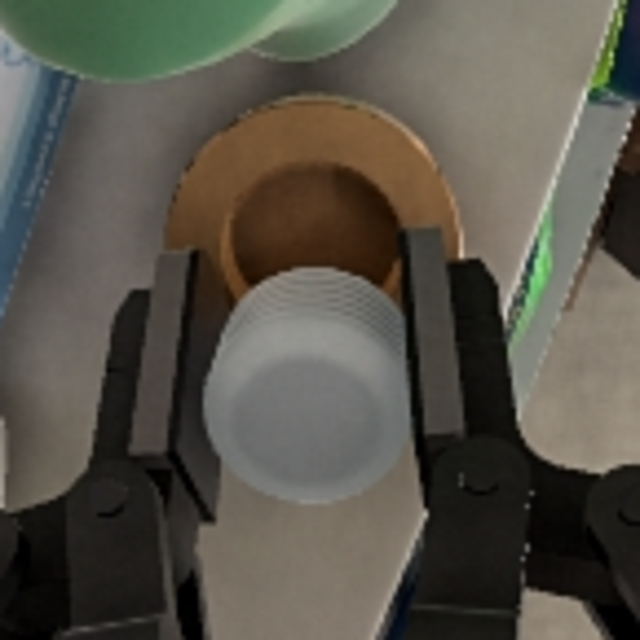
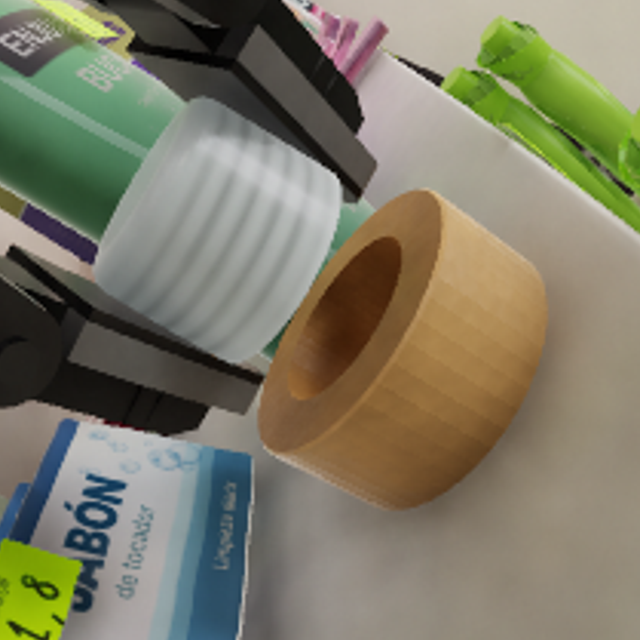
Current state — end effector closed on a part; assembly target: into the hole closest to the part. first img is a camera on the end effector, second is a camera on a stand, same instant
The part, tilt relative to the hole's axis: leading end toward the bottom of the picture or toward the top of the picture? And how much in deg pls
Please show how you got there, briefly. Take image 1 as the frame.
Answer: Leading end at (317, 357)
20 mm back along its center line: (305, 414)
If it were straight, that would be at (311, 400)
The difference has a component of 13.9 px toward the bottom of the picture
At about 6.69 px/mm, that's 13.9 / 6.69 = 2.1 mm
Its rear end leans asin(2.1 / 20) = 6° that way, so its leading end points toward the top of the picture
Answer: 6° up
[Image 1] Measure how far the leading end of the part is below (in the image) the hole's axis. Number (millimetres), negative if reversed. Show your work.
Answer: Leading end at (317, 357), hole at (312, 250)
Gap along the axis ≈ 17.0 mm
Pushed straight in, it lands at (321, 327)
Its miss has a component of 77.4 px toward the bottom of the picture
Scale that way ≈ 5.64 px/mm
Offset = 77.4 / 5.64 = 13.7 mm
Answer: 13.7
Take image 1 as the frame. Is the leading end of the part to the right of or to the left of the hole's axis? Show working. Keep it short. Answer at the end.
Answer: Leading end at (317, 357), hole at (312, 250)
Gap along the axis ≈ 17.0 mm
Pushed straight in, it lands at (321, 327)
Its miss has a component of 8.6 px right
Scale that way ≈ 5.85 px/mm
Offset = 8.6 / 5.85 = 1.5 mm
Answer: Right
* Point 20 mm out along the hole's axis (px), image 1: (306, 277)
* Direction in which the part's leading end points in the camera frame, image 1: [0.06, -0.26, 0.96]
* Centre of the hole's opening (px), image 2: (342, 315)
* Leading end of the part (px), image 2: (277, 266)
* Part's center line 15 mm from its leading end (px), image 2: (185, 212)
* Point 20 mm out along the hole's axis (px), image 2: (241, 251)
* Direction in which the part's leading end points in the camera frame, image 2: [0.82, 0.50, 0.28]
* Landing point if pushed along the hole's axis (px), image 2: (372, 326)
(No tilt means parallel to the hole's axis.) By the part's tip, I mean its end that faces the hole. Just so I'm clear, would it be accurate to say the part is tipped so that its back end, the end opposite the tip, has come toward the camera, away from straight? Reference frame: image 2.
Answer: Yes
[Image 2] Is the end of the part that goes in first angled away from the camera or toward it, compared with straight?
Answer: away
